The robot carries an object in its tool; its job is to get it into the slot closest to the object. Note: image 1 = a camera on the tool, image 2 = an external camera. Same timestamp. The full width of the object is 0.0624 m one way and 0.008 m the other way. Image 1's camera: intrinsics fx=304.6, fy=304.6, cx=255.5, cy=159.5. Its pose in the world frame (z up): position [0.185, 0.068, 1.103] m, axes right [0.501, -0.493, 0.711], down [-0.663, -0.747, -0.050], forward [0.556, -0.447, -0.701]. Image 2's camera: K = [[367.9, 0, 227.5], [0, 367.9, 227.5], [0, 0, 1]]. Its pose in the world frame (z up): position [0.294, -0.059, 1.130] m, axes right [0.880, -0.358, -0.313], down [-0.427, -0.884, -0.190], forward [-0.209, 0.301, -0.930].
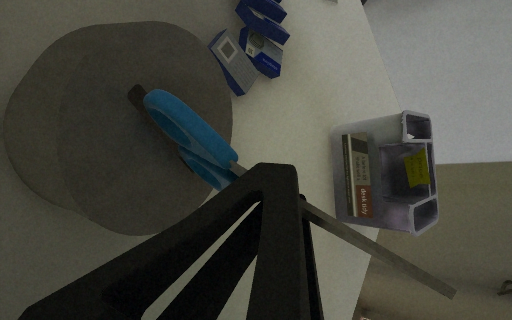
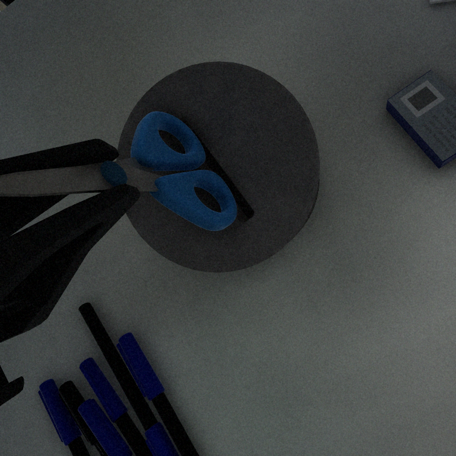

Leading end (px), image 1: (173, 135)
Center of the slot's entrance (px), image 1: (169, 134)
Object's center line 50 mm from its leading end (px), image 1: (232, 168)
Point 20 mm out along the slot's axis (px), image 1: (197, 140)
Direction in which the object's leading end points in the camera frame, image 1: [-0.67, -0.33, 0.67]
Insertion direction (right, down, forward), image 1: [-0.83, -0.19, 0.52]
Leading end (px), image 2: (210, 169)
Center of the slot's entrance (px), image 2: (212, 170)
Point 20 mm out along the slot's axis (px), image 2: (202, 168)
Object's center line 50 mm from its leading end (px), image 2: (151, 173)
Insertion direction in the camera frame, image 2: [0.18, -0.10, 0.98]
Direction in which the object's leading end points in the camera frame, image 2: [0.42, -0.18, 0.89]
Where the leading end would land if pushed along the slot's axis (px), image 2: (211, 169)
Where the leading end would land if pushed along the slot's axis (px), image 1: (169, 134)
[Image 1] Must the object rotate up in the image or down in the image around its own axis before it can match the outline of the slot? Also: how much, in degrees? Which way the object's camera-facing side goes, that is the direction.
Down, 4°
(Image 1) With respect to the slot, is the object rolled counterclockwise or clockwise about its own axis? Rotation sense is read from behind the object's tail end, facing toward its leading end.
Clockwise
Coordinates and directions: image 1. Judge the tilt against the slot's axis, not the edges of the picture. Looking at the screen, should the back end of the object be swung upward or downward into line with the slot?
upward
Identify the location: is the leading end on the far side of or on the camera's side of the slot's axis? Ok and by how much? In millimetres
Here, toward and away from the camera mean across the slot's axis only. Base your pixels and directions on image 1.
0 mm
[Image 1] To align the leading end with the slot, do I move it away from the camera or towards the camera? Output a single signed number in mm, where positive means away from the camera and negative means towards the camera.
0
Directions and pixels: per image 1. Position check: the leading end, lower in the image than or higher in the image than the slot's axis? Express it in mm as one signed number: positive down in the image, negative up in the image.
0
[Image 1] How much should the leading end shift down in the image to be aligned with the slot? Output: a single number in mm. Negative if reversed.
0
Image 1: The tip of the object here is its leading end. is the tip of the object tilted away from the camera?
yes
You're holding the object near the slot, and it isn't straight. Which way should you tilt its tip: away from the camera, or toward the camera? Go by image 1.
toward
